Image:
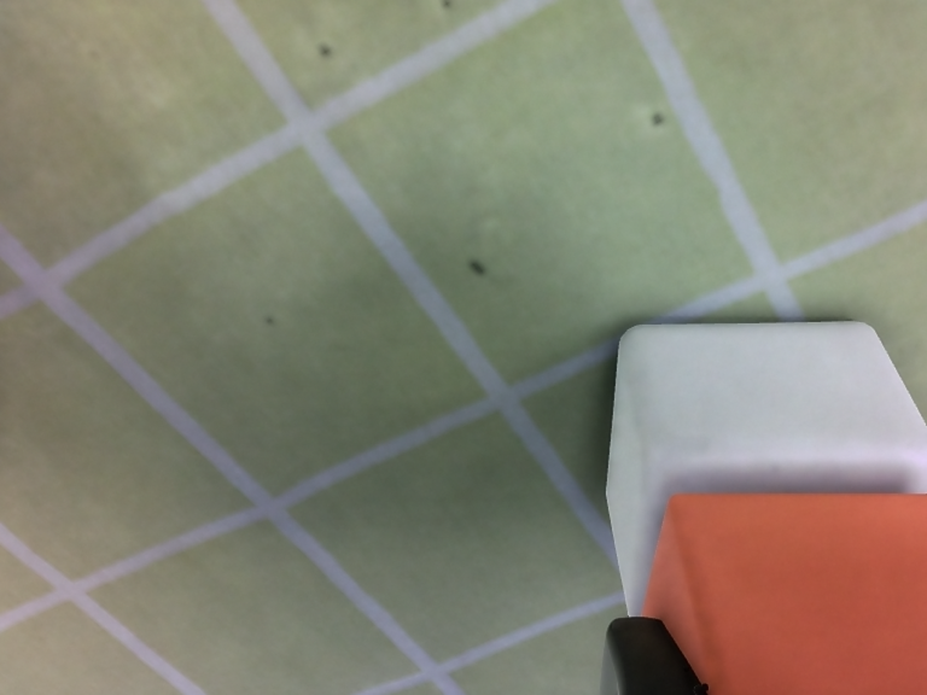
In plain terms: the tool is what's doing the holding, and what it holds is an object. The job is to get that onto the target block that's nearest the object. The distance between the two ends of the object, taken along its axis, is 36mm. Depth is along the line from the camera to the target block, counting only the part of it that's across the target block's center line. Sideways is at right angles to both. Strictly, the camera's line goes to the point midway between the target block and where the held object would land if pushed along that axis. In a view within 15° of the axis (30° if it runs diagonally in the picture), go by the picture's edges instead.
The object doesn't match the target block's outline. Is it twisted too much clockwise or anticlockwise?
clockwise

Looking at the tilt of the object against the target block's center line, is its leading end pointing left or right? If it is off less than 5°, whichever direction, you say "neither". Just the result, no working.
neither

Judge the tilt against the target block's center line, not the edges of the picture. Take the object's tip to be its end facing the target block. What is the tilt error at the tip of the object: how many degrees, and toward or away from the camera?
5° toward the camera

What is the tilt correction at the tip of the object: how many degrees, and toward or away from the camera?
5° away from the camera

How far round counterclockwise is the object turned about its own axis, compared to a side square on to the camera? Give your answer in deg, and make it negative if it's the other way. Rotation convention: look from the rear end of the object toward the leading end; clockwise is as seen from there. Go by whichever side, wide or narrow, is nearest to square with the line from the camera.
-23

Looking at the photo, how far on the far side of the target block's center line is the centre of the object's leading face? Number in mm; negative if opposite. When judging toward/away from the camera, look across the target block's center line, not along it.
-0.4

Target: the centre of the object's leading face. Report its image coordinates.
(794, 590)

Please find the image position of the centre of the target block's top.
(779, 556)

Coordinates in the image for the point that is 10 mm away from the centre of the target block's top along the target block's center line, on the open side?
(801, 622)

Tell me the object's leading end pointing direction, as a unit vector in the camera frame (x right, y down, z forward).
[-0.03, -0.66, 0.75]

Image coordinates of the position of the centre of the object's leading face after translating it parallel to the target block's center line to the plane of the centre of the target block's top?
(782, 552)

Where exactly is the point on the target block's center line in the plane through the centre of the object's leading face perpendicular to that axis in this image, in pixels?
(791, 593)

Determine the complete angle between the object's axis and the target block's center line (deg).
5°
